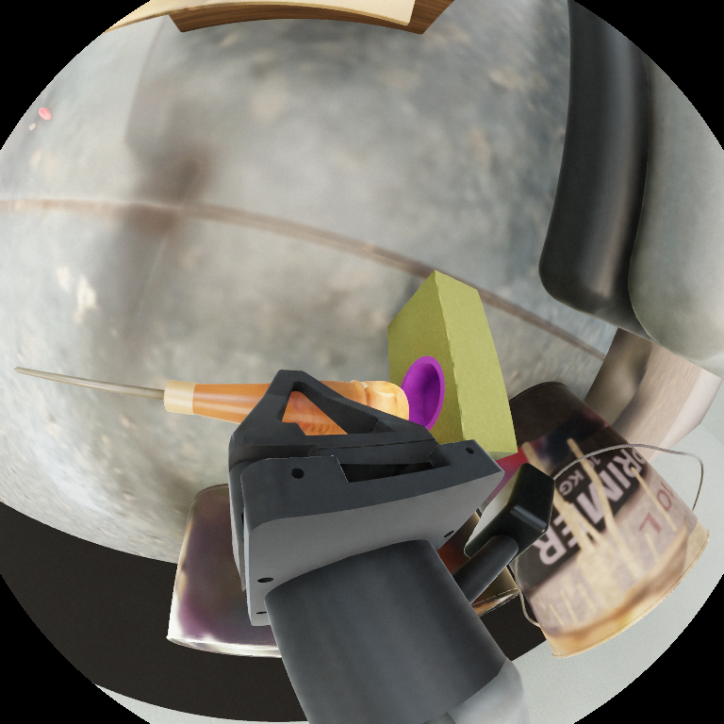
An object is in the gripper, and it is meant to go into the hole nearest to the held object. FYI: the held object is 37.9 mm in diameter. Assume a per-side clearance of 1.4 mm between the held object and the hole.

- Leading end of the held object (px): (396, 414)
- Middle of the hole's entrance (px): (418, 396)
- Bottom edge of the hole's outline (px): (411, 431)
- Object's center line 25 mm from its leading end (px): (357, 412)
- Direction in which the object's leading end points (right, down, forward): [0.92, 0.11, 0.37]
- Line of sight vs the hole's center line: 58°
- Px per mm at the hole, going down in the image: 1.7
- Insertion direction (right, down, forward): [0.91, 0.22, 0.34]
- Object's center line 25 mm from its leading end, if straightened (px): (358, 407)
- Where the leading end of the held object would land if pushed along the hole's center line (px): (407, 415)
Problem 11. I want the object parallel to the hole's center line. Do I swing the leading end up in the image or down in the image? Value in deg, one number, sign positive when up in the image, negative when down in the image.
-7
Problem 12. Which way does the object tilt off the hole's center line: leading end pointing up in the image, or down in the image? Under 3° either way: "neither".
Up
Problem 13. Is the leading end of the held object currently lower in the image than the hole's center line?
Yes
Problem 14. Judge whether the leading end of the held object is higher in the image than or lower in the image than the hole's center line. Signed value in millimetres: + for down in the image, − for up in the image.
12.4
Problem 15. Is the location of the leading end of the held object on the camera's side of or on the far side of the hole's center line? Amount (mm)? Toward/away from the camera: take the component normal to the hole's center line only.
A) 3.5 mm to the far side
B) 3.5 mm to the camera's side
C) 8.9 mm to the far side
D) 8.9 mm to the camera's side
C
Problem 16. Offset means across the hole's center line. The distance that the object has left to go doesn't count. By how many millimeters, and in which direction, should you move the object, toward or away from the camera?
8.9 mm toward the camera
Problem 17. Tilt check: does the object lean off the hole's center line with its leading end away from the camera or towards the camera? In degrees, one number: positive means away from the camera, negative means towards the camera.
1
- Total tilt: 7°
